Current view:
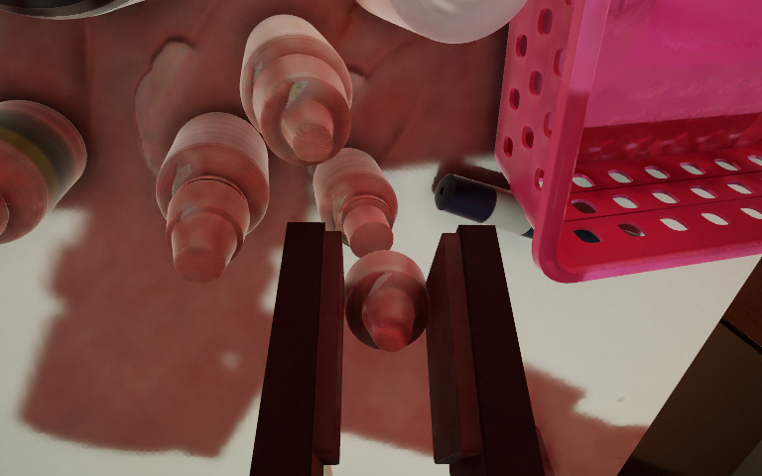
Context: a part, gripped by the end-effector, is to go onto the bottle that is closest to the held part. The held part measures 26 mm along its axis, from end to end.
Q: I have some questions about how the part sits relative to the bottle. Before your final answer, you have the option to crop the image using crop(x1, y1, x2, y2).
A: crop(230, 130, 520, 420)
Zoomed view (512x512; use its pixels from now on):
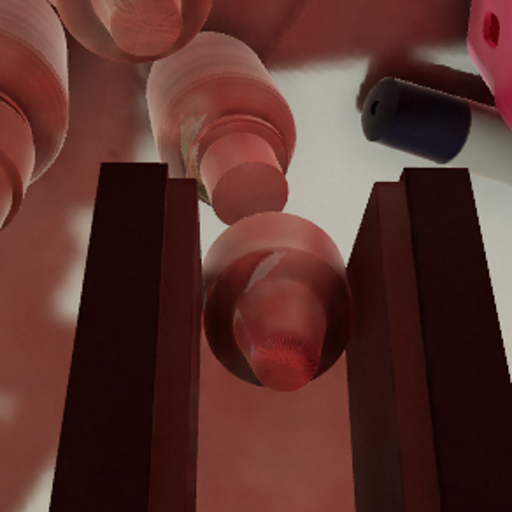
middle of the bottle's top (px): (250, 196)
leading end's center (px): (273, 281)
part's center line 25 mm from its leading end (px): (285, 362)
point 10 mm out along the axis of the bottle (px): (264, 229)
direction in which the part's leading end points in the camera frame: [-0.04, -0.22, 0.98]
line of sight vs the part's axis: 19 degrees
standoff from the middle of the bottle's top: 0.0285 m
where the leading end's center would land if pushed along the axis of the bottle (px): (232, 176)
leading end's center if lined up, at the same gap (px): (294, 303)
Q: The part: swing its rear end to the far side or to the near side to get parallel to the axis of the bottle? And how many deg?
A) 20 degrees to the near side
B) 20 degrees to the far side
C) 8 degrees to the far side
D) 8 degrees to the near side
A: B
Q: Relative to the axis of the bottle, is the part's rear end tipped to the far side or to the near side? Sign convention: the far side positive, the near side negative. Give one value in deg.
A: -20
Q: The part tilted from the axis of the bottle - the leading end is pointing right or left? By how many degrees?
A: right, 4 degrees
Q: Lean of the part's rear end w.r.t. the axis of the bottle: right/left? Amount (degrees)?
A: left, 4 degrees
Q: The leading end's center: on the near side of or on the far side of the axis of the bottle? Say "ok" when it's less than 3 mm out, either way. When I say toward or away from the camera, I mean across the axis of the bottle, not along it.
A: near side
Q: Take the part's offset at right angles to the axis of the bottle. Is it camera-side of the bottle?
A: Yes.
